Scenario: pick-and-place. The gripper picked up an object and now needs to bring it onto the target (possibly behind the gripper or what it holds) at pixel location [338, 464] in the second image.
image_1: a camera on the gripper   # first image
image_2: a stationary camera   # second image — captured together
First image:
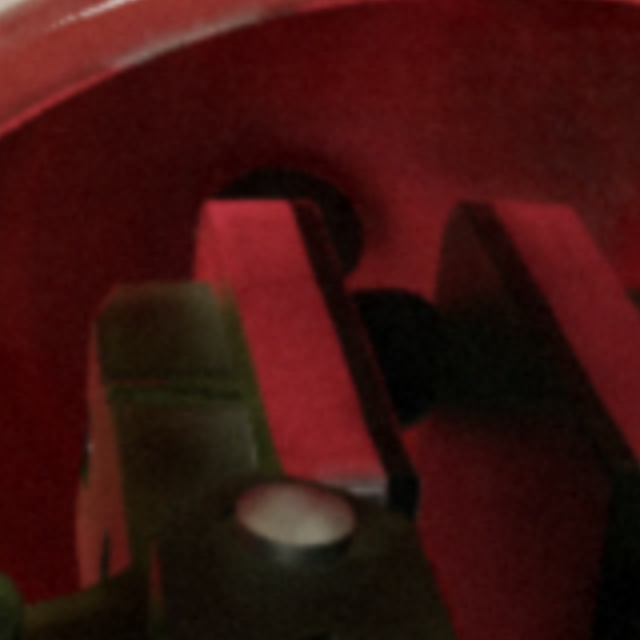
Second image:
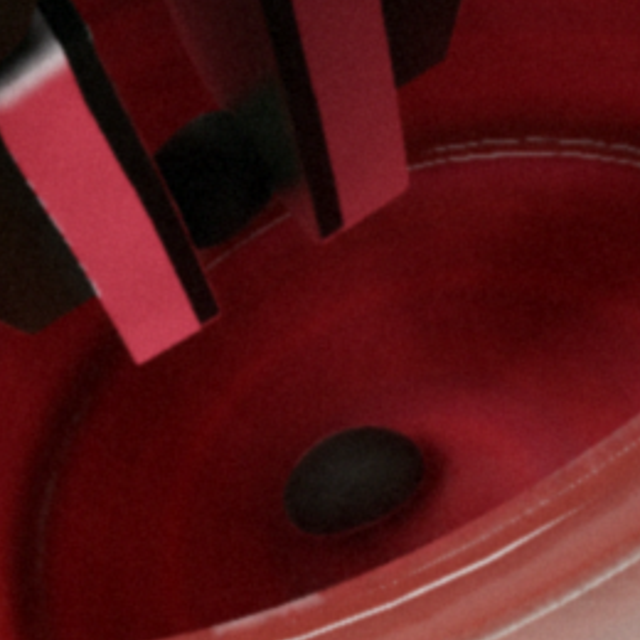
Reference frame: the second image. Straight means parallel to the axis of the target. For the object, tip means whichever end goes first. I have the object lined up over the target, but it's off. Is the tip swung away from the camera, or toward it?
Away from the camera.
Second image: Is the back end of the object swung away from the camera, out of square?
No
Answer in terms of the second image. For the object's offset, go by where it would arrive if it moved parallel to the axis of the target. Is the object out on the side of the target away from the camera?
Yes
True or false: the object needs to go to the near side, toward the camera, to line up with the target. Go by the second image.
True
